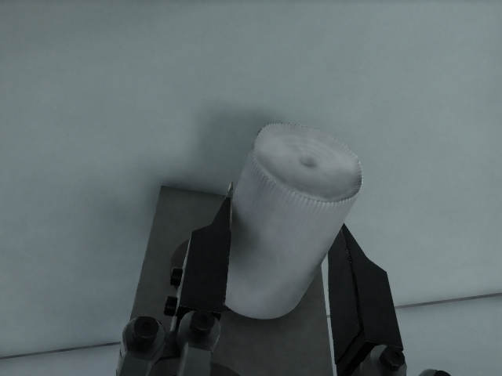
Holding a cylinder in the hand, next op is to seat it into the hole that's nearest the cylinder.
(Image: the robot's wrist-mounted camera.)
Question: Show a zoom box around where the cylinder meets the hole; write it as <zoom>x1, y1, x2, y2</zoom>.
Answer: <zoom>130, 66, 440, 376</zoom>
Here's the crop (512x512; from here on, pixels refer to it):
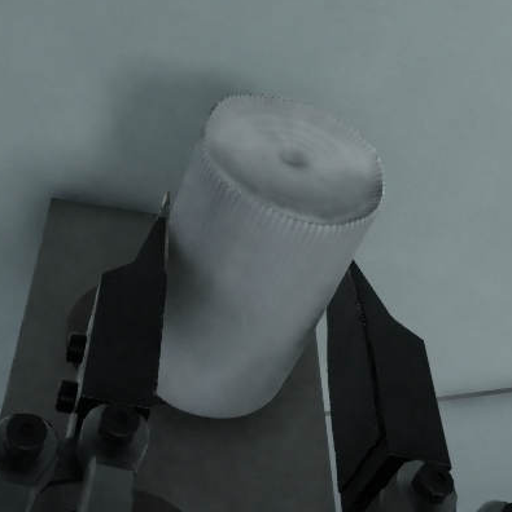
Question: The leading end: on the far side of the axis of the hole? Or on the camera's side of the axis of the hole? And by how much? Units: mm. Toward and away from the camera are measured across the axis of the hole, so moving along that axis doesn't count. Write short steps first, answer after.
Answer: Leading end at [206, 351], hole at [143, 336]
Gap along the axis ≈ 7.9 mm
Pushed straight in, it lands at [199, 371]
Its miss has a component of 17.6 px towards the camera
Scale that way ≈ 3.26 px/mm
Offset = 17.6 / 3.26 = 5.4 mm
So: Camera's side, 5.4 mm
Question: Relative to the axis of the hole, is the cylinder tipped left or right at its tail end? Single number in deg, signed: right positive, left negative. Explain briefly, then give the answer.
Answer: Leading end at [206, 351]
50 mm back along its center line: [274, 201]
If it were straight, that would be at [256, 195]
The difference has a component of 18.4 px right
At about 5.13 px/mm, that's 18.4 / 5.13 = 3.6 mm
Its tail end leans asin(3.6 / 50) = 4° that way, so its leading end points left
So: 4
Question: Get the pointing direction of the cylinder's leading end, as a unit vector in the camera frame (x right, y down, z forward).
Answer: [-0.26, 0.71, 0.66]
